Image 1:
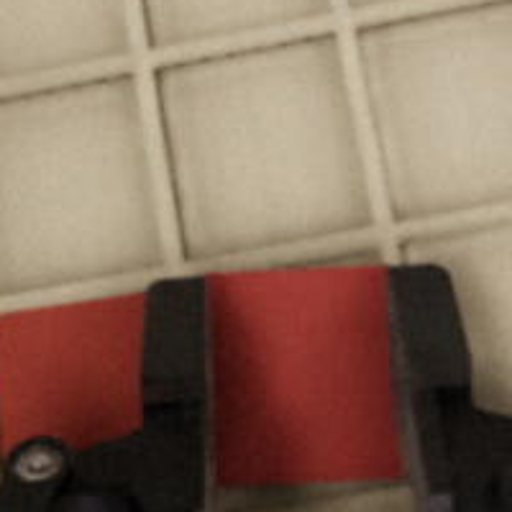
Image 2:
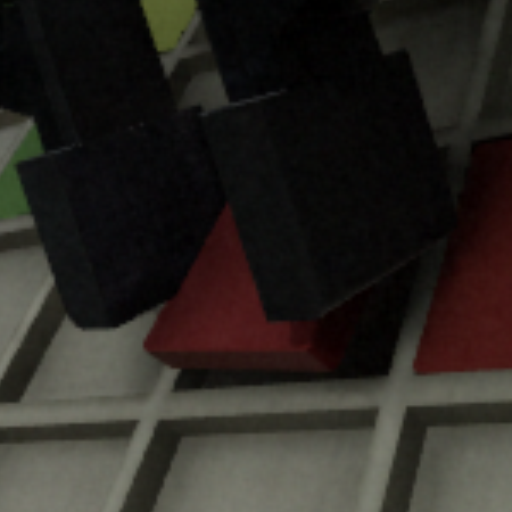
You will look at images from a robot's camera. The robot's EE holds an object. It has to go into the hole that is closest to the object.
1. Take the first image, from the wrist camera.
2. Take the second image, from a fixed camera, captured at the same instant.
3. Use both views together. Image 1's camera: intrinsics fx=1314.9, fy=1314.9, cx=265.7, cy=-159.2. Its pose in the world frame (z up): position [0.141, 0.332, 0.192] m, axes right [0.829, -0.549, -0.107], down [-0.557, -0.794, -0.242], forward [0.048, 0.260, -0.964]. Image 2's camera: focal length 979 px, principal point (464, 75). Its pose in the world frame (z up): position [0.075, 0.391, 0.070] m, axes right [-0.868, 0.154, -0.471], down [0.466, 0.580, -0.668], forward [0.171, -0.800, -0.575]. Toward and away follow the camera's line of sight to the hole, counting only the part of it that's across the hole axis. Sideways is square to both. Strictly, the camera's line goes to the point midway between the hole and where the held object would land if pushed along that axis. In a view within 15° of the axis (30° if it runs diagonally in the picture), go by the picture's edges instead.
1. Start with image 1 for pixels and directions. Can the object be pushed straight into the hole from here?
Not yet. Tilt the object's tail end 7 degrees left, pivoting on its leading end. Turn it 8 degrees counterclockwise, as seen from its tail end. Then push it straight in.
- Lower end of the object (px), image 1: (300, 370)
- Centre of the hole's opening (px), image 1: (301, 368)
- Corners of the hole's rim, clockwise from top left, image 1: (186, 283), (379, 246), (422, 458), (221, 494)
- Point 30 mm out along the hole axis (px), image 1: (279, 407)
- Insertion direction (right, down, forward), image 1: [0.11, 0.24, 0.96]
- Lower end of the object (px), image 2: (300, 252)
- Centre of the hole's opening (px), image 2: (314, 265)
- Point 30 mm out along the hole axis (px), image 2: (117, 69)
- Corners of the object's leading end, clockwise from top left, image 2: (274, 166), (436, 136), (337, 371), (166, 368)
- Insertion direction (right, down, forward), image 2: [0.47, 0.67, 0.58]
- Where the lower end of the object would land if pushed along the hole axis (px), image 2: (313, 265)
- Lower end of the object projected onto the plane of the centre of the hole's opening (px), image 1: (301, 368)
